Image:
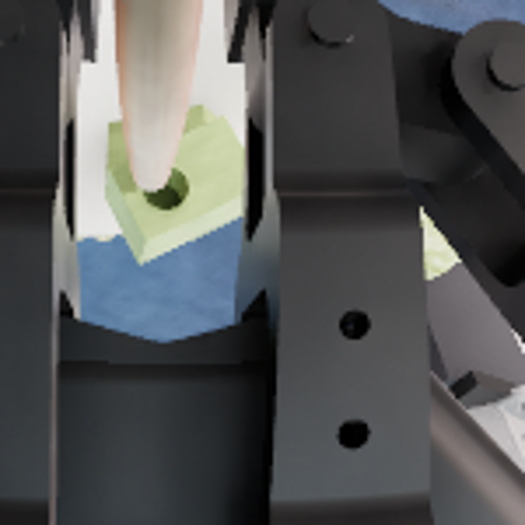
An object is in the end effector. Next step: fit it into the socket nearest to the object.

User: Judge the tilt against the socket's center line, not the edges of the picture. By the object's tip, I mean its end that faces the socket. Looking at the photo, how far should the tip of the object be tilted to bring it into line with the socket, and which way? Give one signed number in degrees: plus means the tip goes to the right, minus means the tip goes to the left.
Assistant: -4°
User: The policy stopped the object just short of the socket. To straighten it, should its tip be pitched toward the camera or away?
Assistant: Its tip should be pitched away from the camera.
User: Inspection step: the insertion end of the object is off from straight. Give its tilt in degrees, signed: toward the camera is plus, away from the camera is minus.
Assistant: 2°
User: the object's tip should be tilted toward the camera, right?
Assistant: no
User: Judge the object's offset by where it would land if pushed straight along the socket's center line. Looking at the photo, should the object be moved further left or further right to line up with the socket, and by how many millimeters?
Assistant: Further right, 4.6 mm
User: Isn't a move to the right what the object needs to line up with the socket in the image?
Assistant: Yes
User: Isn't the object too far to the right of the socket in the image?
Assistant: No
